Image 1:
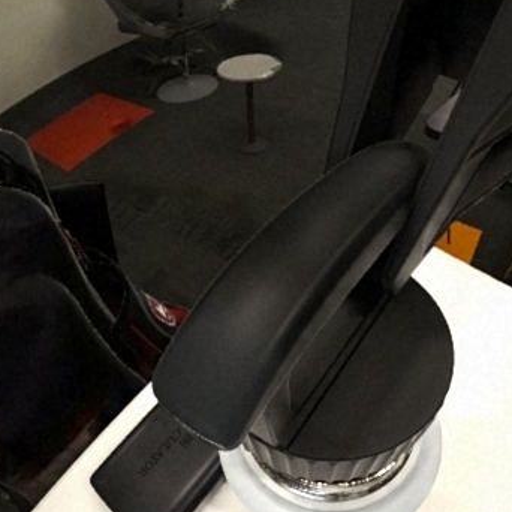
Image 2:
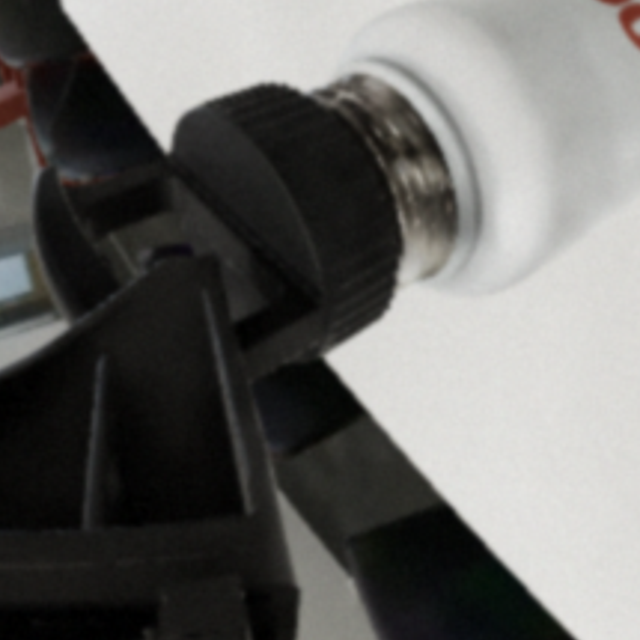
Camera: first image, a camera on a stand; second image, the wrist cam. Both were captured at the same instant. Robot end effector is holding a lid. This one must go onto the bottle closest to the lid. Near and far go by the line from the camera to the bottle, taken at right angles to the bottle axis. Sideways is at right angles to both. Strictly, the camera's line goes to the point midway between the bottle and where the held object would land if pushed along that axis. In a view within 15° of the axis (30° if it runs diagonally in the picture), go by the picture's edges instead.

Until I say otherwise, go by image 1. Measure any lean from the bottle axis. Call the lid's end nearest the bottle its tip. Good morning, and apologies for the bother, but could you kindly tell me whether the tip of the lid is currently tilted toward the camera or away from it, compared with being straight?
Toward
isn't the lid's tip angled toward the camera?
yes
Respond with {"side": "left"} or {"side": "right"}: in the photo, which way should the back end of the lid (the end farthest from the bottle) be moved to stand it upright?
{"side": "left"}
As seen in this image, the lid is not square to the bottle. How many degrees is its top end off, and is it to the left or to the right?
2.4 degrees, to the right
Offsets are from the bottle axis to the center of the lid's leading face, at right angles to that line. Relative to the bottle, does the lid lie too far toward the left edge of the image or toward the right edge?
It lies too far toward the left edge.
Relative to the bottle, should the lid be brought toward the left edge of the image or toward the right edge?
It should be brought toward the right edge.
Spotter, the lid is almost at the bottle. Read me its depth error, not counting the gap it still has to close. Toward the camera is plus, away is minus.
-4.4 mm
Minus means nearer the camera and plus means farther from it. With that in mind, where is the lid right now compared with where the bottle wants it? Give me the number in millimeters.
+4.4 mm
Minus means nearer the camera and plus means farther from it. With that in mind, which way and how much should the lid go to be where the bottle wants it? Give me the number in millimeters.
-4.4 mm
